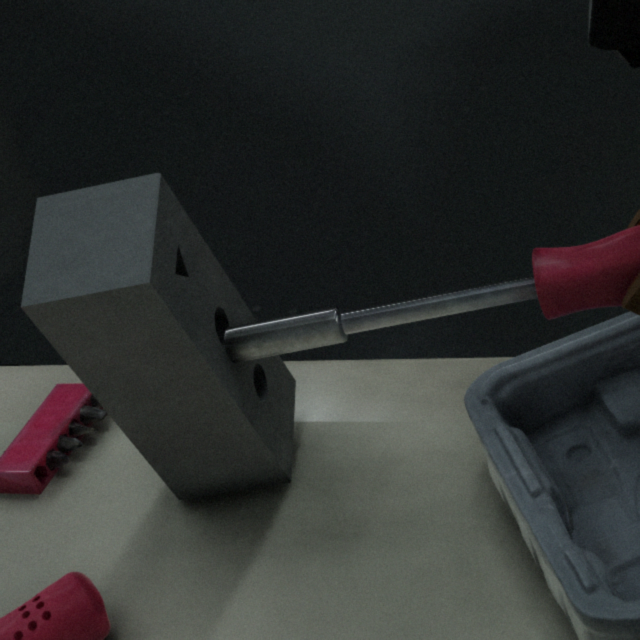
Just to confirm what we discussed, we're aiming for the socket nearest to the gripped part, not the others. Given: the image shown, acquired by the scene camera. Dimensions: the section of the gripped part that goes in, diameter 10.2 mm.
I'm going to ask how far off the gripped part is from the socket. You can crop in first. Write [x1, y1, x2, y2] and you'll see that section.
[130, 270, 340, 480]
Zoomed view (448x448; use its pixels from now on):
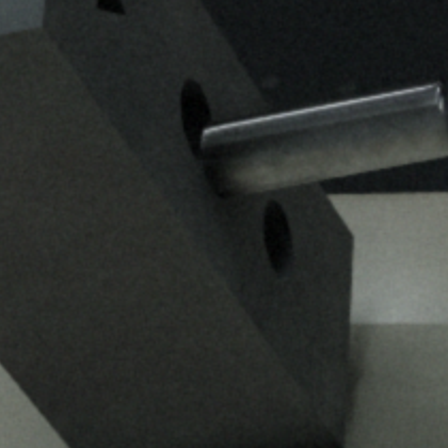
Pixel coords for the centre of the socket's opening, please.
(197, 120)
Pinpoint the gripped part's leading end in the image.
(214, 160)
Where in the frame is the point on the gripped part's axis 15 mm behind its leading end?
(321, 140)
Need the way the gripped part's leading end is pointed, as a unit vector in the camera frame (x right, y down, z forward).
[-0.94, 0.18, 0.28]
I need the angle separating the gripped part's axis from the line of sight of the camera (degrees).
71
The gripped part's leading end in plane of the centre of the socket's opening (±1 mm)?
Yes
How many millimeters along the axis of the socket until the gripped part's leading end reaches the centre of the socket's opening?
0.2 mm
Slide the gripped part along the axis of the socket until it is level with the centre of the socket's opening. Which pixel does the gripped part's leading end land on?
(212, 161)
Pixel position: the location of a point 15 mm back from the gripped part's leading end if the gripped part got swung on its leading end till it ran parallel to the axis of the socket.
(321, 141)
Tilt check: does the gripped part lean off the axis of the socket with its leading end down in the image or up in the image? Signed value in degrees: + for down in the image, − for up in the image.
1
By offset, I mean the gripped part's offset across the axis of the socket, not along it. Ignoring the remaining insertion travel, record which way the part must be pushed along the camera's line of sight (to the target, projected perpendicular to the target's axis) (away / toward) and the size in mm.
Toward, 3.1 mm
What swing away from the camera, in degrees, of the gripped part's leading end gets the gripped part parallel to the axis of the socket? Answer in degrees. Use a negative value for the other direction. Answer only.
1
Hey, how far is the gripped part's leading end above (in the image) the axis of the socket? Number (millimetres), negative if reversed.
-5.6
